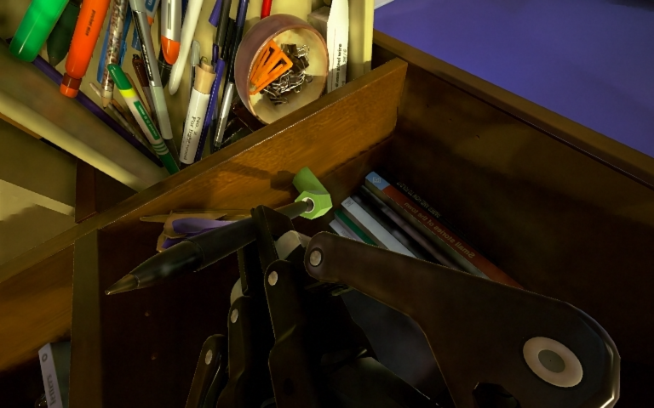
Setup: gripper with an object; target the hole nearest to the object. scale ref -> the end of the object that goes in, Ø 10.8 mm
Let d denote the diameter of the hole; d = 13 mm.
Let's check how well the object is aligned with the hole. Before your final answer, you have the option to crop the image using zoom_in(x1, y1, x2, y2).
zoom_in(250, 160, 350, 260)
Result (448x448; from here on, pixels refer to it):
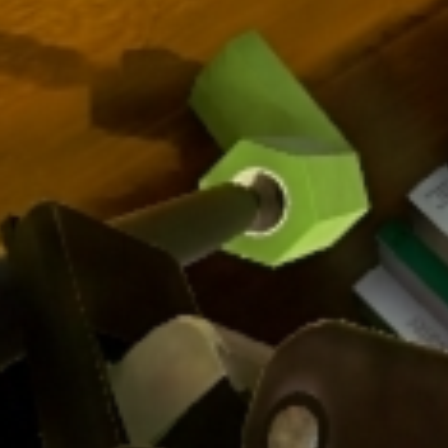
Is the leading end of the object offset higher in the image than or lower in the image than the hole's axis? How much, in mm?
0.5 mm higher
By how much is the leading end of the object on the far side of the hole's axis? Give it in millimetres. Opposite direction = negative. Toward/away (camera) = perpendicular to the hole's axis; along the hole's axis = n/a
-1.6
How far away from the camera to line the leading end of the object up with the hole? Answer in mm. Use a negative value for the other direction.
1.6
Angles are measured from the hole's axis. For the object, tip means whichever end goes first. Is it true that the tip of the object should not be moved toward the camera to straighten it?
No
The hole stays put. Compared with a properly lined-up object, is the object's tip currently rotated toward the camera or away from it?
The tip is rotated 3° away from the camera.
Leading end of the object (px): (248, 201)
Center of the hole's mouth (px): (256, 202)
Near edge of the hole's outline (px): (285, 197)
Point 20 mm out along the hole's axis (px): (216, 209)
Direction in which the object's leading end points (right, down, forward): [0.21, -0.13, 0.97]
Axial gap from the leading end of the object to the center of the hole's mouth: 8.0 mm
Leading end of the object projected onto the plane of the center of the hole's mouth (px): (263, 198)
